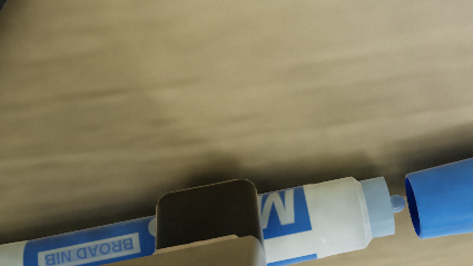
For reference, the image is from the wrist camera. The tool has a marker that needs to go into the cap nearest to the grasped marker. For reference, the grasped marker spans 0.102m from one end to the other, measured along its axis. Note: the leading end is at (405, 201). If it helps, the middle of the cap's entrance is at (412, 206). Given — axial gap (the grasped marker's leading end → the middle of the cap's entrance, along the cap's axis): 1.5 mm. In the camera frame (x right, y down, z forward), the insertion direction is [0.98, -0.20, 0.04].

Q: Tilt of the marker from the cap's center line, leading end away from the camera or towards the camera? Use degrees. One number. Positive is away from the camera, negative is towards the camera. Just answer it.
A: 0

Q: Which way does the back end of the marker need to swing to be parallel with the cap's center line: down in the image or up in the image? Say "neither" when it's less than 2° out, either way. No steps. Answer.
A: neither

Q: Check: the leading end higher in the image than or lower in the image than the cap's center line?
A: higher

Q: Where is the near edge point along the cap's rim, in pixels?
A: (417, 206)

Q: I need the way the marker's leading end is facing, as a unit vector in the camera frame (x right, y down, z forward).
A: [0.98, -0.20, 0.04]

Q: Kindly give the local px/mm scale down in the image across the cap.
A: 4.3

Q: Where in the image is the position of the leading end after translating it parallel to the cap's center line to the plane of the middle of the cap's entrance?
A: (411, 200)

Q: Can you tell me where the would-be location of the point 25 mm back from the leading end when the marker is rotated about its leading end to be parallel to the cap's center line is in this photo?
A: (300, 223)
